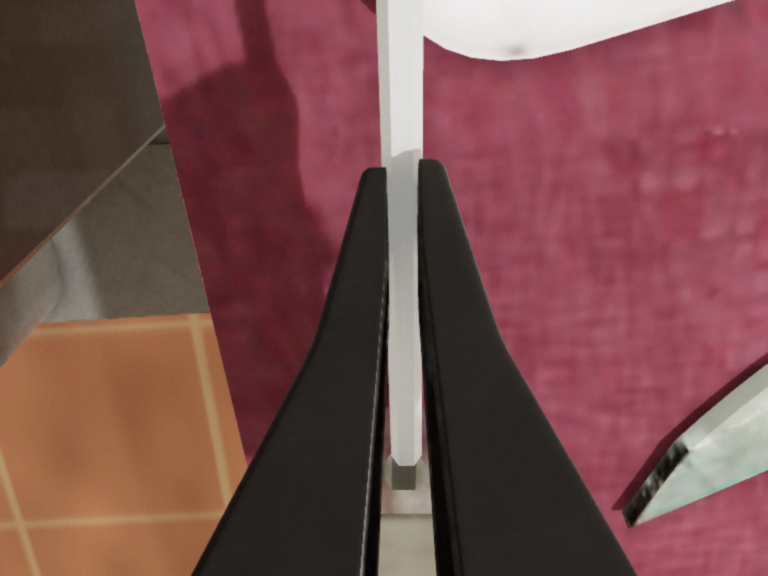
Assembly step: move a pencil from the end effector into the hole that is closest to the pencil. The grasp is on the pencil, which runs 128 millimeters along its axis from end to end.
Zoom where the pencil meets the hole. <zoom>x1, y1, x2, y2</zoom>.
<zoom>340, 370, 500, 530</zoom>
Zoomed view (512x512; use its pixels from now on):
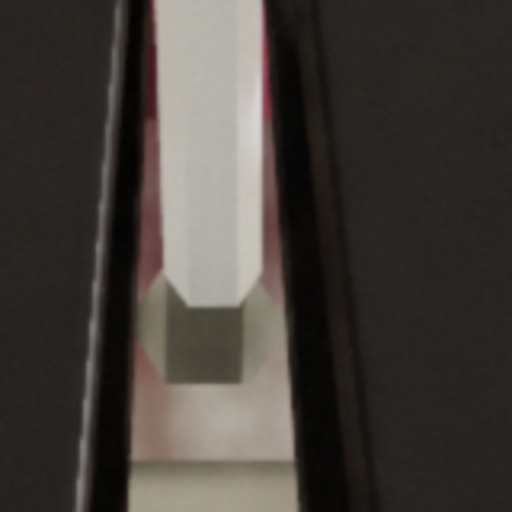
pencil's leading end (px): (212, 272)
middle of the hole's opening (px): (207, 322)
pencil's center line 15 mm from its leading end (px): (210, 112)
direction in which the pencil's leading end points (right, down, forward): [0.03, 0.77, 0.64]
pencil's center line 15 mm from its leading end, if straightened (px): (216, 109)
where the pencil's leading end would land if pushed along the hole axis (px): (212, 279)

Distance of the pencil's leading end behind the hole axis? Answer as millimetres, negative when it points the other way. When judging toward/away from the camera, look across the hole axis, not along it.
3

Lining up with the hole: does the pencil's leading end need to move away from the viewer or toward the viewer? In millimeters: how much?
toward, 3 mm

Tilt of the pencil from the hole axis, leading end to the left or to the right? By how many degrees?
right, 1.5°
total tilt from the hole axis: 1.6°
